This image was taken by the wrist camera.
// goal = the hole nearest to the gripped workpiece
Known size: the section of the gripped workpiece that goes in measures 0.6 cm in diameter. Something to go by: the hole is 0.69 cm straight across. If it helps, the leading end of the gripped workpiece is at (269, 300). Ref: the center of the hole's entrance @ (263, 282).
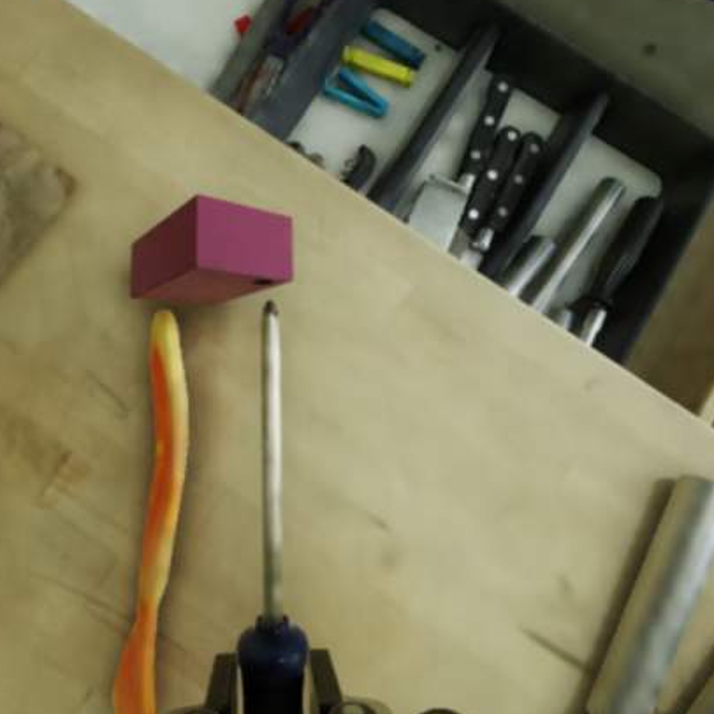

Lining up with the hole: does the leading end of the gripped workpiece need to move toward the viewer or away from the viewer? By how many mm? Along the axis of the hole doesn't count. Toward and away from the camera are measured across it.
Unclear from this view: somewhere between 7.0 mm toward and 5.0 mm away. I'd look again from closer, or from another side.
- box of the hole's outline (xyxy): [252, 279, 273, 284]
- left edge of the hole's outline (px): (252, 282)
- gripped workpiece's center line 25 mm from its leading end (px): (270, 378)
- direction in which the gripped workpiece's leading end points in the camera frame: [-0.01, -1.00, 0.09]
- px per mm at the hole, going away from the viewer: 0.7
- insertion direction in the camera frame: [-0.01, -1.00, 0.09]
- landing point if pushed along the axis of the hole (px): (269, 280)
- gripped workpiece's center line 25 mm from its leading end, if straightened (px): (270, 378)
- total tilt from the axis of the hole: 0°
